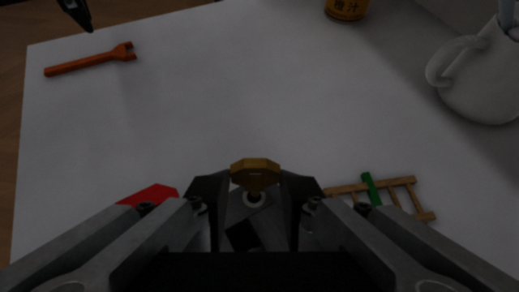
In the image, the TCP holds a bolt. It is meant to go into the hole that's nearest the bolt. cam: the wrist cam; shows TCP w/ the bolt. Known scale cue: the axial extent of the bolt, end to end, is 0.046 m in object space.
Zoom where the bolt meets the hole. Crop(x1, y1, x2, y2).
crop(200, 150, 300, 250)
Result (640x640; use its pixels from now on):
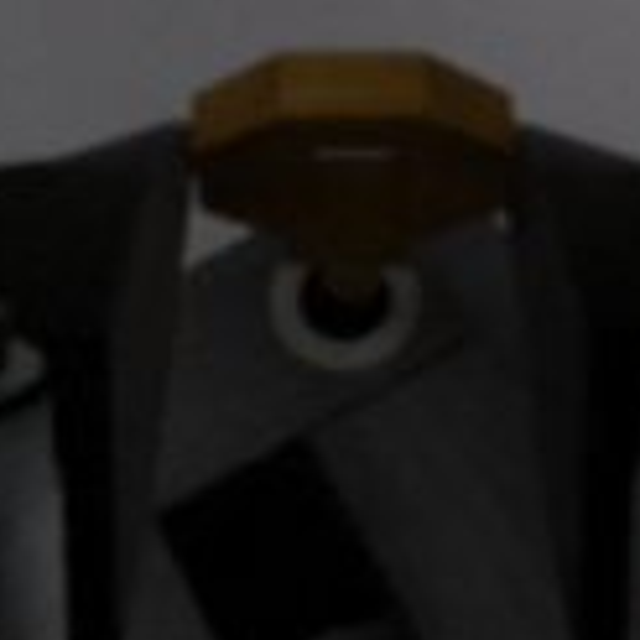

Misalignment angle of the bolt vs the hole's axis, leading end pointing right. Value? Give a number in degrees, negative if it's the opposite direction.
-1

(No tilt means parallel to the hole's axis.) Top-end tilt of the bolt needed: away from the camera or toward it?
The top end needs tilting 3° away from the camera.

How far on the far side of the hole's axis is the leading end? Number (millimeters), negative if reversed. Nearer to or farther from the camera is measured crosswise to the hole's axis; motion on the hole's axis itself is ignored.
0.4

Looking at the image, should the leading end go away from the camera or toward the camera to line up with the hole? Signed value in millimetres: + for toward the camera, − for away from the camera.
0.4

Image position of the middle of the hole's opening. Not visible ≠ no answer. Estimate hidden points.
(344, 297)

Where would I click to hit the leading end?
(352, 287)

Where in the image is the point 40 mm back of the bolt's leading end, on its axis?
(352, 114)

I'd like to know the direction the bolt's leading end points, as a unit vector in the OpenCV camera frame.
[-0.01, 0.50, 0.86]

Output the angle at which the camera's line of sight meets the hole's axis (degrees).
22°

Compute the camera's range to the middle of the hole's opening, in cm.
17.5 cm

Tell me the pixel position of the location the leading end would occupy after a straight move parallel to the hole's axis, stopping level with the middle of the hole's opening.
(353, 294)
